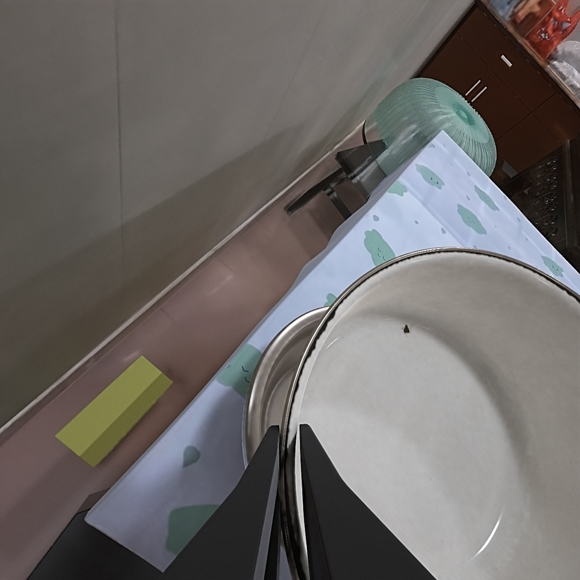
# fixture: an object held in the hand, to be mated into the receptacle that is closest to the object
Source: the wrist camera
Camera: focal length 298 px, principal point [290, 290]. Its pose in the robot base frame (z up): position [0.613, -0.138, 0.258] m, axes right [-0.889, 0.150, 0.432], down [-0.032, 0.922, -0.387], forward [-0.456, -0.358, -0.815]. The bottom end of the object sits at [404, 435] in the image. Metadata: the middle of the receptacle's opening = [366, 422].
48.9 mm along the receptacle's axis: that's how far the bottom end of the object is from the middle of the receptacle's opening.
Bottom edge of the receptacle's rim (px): [382, 573]
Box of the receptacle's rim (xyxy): [258, 313, 450, 574]
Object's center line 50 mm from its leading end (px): [471, 450]
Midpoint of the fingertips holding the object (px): [289, 439]
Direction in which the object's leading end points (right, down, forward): [-0.18, 0.33, 0.93]
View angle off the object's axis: 30°
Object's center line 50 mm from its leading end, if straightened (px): [493, 436]
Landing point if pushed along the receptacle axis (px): [351, 434]
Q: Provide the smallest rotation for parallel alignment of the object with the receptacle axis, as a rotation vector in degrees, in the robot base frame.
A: [3, -16, 0]
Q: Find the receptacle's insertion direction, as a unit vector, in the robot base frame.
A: [0.00, 0.00, -1.00]
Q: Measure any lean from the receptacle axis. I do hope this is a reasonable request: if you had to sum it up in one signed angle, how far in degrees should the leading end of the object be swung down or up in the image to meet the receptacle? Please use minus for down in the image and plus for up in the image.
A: -6°
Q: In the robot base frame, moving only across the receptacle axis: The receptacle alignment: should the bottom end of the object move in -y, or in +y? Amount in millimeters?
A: -y, 5.3 mm
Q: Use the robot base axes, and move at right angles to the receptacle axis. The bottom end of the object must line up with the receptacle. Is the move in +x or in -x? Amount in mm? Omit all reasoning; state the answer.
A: -x, 14.5 mm
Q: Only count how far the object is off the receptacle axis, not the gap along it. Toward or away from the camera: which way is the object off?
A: Toward the camera
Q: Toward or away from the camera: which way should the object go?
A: Away from the camera
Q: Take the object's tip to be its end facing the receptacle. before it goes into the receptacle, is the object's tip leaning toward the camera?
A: no
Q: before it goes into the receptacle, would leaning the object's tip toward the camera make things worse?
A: no
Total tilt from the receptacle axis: 16°
